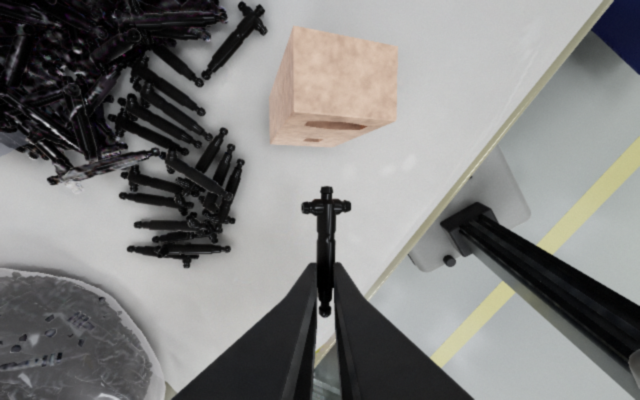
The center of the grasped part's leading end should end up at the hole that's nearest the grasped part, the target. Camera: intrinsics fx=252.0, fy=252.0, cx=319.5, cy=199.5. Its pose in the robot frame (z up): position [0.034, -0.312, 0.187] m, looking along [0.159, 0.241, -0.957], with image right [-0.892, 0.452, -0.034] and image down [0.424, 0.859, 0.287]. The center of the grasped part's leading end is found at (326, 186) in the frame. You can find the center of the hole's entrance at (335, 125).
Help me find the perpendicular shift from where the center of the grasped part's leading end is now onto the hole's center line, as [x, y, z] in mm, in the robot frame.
[-3.3, 1.8, -0.6]
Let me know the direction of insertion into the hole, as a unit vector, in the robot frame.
[-0.43, -0.87, -0.23]
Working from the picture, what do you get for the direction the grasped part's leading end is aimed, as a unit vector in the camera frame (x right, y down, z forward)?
[0.01, -0.99, -0.12]
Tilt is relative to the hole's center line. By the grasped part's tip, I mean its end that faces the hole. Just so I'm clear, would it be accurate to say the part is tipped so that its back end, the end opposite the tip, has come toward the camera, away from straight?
No
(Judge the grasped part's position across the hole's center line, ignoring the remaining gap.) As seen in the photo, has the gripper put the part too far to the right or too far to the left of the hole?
It has put it too far to the left.
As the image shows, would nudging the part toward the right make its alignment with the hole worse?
No
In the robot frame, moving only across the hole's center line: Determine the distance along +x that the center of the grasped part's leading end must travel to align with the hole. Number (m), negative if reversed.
-0.0033
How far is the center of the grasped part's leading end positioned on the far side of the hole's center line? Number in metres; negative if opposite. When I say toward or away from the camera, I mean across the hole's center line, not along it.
-0.0006
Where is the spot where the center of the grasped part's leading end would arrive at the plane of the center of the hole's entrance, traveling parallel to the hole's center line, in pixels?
(327, 125)
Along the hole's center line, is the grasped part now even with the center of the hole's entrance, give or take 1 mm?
no
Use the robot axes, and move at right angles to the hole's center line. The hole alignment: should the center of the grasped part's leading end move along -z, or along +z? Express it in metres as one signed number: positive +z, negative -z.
-0.0006
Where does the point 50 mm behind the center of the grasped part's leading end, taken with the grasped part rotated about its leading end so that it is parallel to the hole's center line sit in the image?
(326, 302)
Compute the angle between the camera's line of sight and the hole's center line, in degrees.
77 degrees
